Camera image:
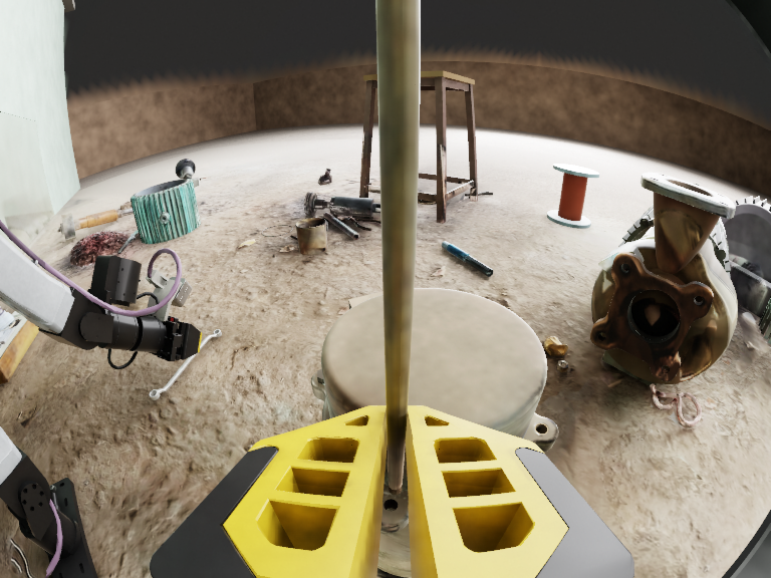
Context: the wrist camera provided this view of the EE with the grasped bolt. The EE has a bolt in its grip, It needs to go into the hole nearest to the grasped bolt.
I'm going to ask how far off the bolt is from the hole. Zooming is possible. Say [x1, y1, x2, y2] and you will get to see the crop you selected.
[330, 420, 440, 530]
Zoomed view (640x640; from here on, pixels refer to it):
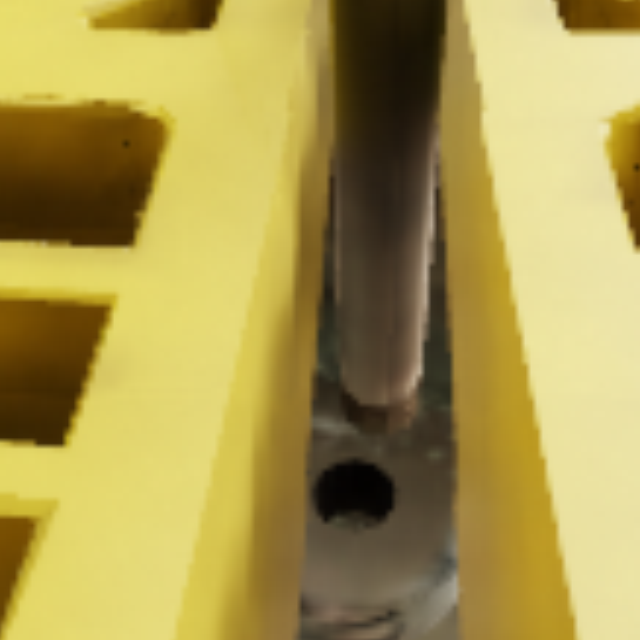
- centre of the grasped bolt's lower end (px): (379, 404)
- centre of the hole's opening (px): (353, 495)
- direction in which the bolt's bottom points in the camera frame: [0.02, 0.78, 0.62]
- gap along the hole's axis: 8.2 mm
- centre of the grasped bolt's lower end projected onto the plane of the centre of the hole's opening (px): (378, 452)

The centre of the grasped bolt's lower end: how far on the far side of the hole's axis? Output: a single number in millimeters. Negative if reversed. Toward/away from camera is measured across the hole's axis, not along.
3.6

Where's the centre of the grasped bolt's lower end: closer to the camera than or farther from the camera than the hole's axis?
farther

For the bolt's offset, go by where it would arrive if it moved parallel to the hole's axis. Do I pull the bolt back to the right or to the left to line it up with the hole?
left

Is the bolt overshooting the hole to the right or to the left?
right

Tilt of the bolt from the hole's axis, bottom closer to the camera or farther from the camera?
farther
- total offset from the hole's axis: 4.0 mm
